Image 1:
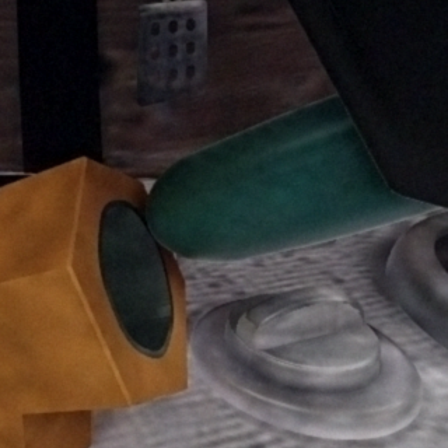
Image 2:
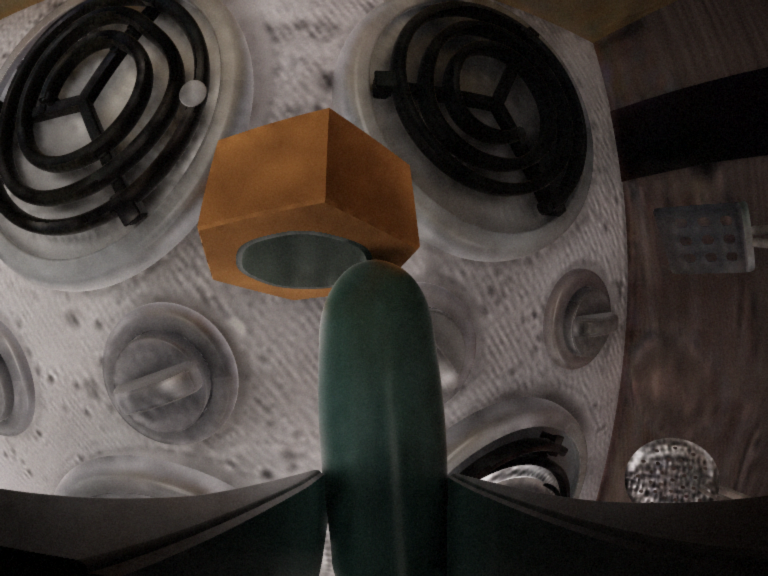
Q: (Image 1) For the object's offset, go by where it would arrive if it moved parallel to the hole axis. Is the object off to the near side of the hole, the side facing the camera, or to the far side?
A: far
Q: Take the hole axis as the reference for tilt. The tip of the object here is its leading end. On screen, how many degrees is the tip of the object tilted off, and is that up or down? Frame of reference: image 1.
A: 3°, down
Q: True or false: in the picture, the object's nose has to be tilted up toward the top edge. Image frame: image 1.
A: True
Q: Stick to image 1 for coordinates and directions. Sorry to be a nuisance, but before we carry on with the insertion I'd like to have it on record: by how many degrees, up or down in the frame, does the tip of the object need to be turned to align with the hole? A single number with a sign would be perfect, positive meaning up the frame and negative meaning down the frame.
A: +3°
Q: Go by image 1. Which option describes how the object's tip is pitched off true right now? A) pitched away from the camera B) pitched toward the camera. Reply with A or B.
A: A
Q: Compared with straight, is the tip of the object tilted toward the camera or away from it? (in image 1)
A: The tip is tilted 2° away from the camera.
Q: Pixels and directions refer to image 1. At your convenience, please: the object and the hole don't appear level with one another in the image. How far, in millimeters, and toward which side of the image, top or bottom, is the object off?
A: Toward the top, 9.2 mm
